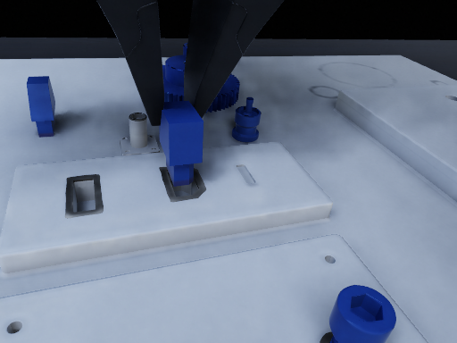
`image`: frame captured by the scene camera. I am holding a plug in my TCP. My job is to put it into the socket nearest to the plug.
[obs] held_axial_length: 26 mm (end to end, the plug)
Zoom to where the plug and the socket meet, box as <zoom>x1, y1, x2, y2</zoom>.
<zoom>110, 90, 260, 240</zoom>
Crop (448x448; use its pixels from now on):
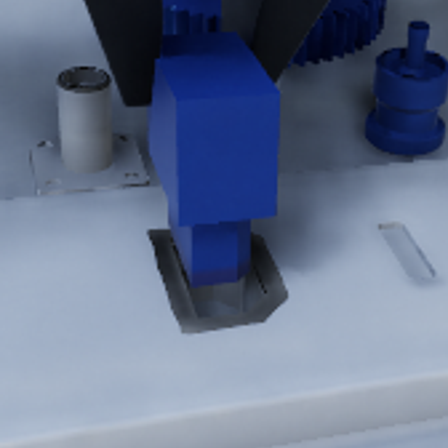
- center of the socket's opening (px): (219, 272)
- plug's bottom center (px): (209, 250)
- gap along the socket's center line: 2 mm
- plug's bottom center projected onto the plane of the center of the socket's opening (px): (208, 266)
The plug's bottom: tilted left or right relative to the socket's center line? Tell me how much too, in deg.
right, 1 degree
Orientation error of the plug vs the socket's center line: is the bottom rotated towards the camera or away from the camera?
towards
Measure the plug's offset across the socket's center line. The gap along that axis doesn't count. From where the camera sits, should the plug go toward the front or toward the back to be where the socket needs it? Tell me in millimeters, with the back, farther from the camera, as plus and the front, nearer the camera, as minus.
-1 mm
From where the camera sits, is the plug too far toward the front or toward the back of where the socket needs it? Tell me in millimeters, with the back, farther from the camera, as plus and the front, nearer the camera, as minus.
+1 mm
